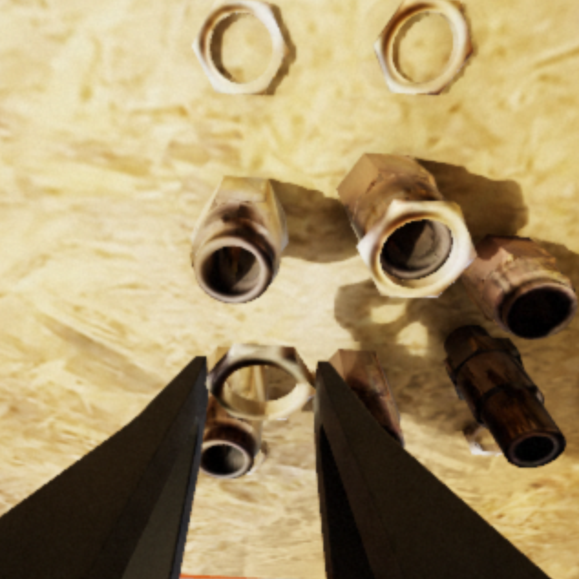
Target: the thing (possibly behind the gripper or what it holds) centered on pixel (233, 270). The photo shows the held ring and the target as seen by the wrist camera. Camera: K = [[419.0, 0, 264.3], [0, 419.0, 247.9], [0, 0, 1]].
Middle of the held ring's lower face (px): (261, 378)
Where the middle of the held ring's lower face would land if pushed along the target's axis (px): (262, 346)
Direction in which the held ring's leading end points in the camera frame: [0.03, -0.55, 0.83]
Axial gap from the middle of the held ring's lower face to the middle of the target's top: 12.9 mm

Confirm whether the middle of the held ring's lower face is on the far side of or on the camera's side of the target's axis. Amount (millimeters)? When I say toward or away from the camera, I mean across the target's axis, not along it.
Far side, 24.3 mm
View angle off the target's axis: 29 deg

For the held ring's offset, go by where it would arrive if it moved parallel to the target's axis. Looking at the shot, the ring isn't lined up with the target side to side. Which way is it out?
Right

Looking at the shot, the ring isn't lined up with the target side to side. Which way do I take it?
Left
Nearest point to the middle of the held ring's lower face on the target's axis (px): (228, 296)

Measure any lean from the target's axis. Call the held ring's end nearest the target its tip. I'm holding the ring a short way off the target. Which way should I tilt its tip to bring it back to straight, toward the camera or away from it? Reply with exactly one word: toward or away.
away

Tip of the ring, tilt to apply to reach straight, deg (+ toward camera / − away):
-8°
